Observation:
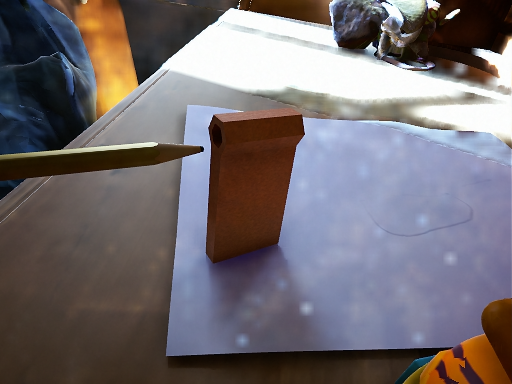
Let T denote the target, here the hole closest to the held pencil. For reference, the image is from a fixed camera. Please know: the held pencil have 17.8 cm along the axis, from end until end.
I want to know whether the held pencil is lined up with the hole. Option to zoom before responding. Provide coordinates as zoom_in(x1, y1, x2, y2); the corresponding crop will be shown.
zoom_in(110, 80, 260, 230)
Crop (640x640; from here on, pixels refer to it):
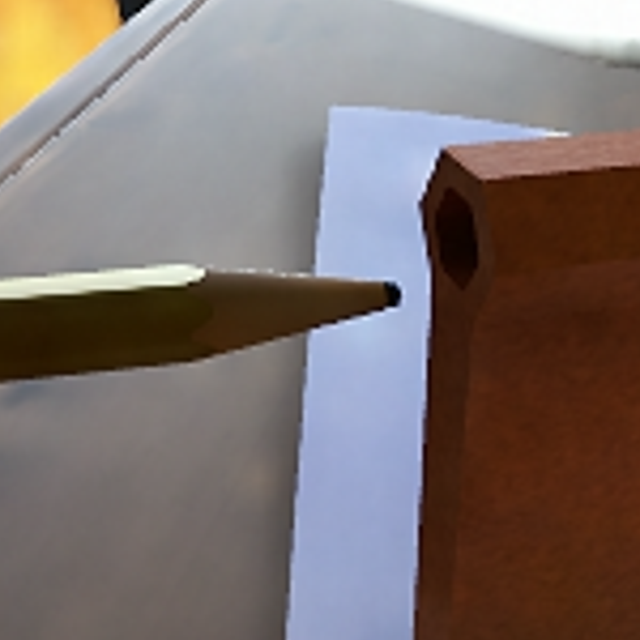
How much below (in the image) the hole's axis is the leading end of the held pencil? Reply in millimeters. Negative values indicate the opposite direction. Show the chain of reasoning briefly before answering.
Leading end at (402, 293), hole at (456, 238)
Gap along the axis ≈ 5.0 mm
Pushed straight in, it lands at (457, 286)
Its miss has a component of 47.6 px down in the image
Scale that way ≈ 12.22 px/mm
Offset = 47.6 / 12.22 = 3.9 mm
Answer: 3.9
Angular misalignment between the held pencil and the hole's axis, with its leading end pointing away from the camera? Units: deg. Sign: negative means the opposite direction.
-10
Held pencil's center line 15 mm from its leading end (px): (215, 311)
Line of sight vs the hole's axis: 65°
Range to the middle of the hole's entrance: 13.2 cm
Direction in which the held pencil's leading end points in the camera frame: [0.93, -0.13, 0.34]
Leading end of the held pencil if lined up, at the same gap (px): (400, 245)
